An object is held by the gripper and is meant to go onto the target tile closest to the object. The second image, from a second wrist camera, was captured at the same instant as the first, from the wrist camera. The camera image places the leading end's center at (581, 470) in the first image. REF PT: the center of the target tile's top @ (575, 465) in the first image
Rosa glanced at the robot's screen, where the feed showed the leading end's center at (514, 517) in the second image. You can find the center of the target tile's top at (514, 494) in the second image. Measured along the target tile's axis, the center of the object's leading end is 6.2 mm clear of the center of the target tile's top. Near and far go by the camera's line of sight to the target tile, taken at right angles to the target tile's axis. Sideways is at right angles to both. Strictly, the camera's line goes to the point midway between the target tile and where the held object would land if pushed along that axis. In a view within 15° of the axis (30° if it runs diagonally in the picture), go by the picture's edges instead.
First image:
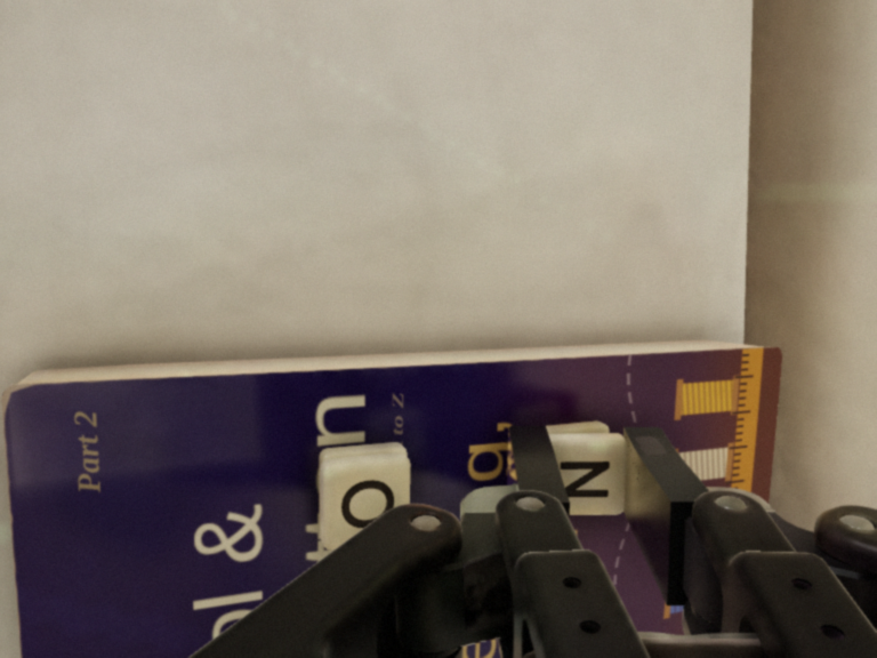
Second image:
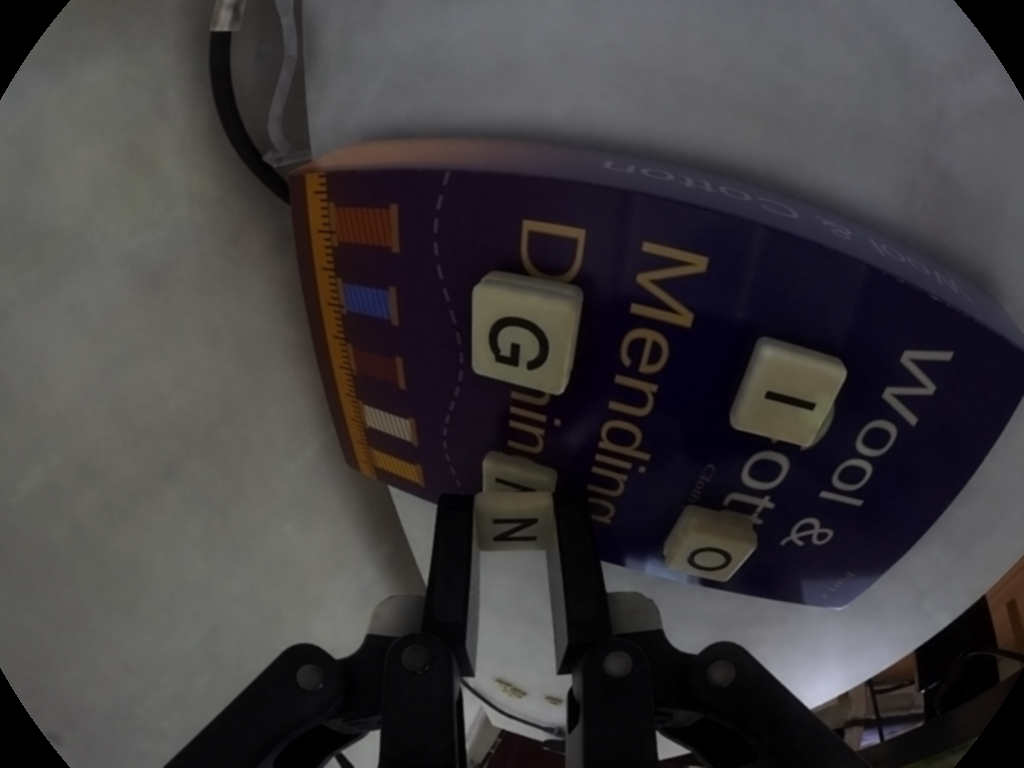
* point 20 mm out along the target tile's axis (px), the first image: (623, 496)
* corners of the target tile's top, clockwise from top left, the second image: (481, 459), (554, 481), (545, 526), (481, 505)
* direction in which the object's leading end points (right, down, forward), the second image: [-0.02, -0.49, 0.87]
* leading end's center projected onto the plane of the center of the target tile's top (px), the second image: (522, 500)
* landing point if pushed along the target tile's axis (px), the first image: (567, 462)
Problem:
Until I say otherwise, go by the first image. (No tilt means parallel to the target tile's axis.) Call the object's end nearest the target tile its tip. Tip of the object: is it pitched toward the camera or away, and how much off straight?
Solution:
Away, 15°
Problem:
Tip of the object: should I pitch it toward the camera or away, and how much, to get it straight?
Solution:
Toward, 15°
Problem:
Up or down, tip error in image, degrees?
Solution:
Up 17°
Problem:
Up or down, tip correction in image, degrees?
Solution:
Down 17°
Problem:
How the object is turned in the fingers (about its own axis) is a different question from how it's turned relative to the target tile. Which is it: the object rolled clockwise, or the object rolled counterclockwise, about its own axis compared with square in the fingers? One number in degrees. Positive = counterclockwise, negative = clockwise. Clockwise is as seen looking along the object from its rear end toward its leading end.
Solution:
1
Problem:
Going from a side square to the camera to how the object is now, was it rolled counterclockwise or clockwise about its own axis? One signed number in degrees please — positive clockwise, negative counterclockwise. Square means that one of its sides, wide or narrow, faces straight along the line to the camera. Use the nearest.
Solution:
19
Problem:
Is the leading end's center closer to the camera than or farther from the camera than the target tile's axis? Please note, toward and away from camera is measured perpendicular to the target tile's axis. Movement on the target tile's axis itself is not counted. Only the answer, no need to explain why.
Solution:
closer
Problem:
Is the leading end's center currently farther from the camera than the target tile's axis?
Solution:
no
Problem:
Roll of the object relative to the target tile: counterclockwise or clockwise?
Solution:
counterclockwise
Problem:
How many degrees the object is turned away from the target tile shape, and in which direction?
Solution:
3° counterclockwise
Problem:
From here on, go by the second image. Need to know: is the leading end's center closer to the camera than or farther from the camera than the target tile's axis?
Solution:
farther
